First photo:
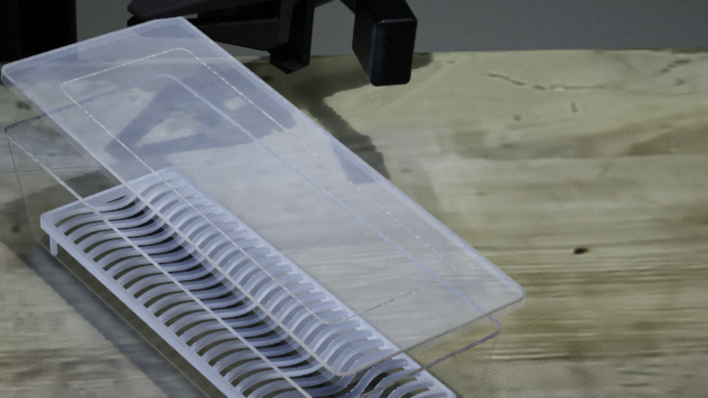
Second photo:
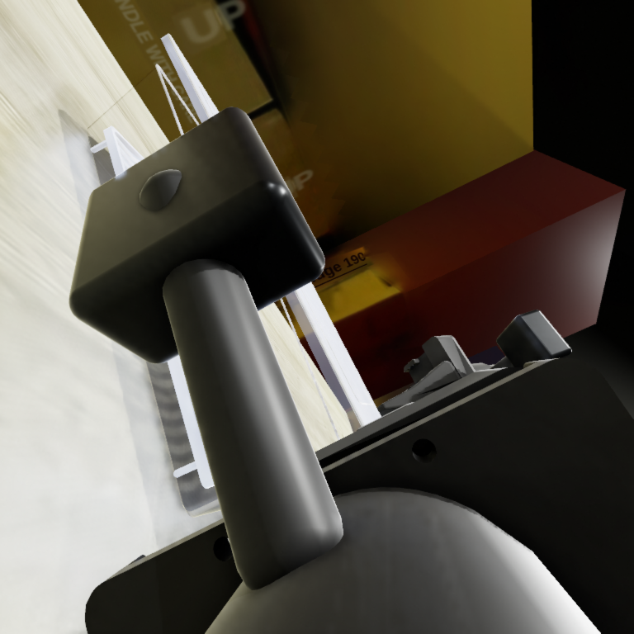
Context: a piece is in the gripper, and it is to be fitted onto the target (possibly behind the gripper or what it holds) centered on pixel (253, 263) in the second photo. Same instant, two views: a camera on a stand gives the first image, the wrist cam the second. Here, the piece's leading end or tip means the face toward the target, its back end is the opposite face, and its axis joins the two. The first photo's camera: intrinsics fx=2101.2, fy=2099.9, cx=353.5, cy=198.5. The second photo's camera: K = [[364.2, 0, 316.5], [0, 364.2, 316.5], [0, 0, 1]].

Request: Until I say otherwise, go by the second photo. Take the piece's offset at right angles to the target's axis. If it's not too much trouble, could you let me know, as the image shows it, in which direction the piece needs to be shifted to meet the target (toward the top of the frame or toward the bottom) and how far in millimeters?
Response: Toward the bottom of the frame, 2.2 mm
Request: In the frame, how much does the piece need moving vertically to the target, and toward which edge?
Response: 2.2 mm, toward the bottom edge
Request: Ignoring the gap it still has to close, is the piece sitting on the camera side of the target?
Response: Yes
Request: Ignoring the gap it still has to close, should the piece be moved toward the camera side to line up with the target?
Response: No
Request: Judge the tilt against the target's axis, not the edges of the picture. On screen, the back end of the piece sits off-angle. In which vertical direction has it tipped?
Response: Up
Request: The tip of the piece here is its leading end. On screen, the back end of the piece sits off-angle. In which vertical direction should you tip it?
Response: Down
